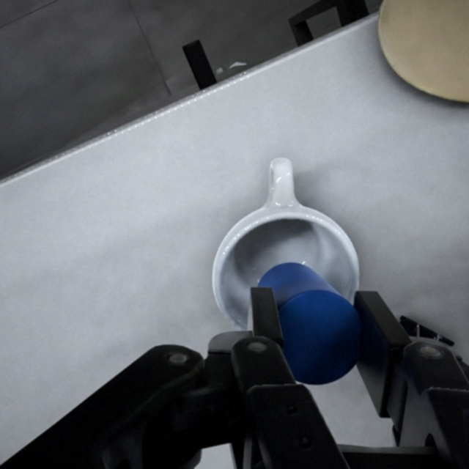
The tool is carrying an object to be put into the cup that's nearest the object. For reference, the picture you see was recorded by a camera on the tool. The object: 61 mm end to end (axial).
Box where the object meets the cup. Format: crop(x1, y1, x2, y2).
crop(160, 179, 450, 469)
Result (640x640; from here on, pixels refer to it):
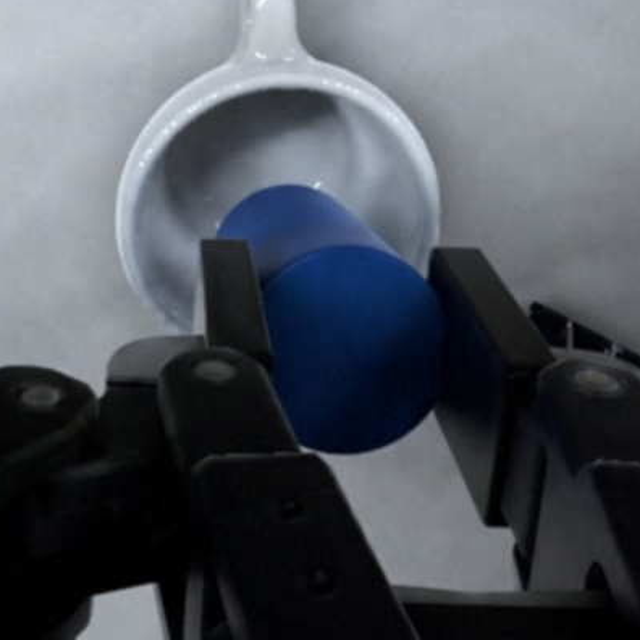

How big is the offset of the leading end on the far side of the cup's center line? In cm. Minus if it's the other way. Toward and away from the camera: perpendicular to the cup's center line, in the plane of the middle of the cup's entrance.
0.37

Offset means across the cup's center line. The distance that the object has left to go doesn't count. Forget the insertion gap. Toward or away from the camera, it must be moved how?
Toward the camera

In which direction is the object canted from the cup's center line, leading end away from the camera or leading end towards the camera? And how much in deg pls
11.9 deg away

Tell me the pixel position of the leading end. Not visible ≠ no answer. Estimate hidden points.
(288, 261)

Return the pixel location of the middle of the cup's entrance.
(282, 229)

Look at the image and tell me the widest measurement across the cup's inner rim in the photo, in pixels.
294

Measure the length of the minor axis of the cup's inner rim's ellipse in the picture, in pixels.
267

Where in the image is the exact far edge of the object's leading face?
(314, 332)

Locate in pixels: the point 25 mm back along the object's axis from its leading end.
(307, 291)

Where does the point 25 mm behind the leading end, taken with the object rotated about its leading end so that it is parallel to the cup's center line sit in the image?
(309, 322)

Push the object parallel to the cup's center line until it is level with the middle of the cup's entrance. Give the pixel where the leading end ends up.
(283, 248)
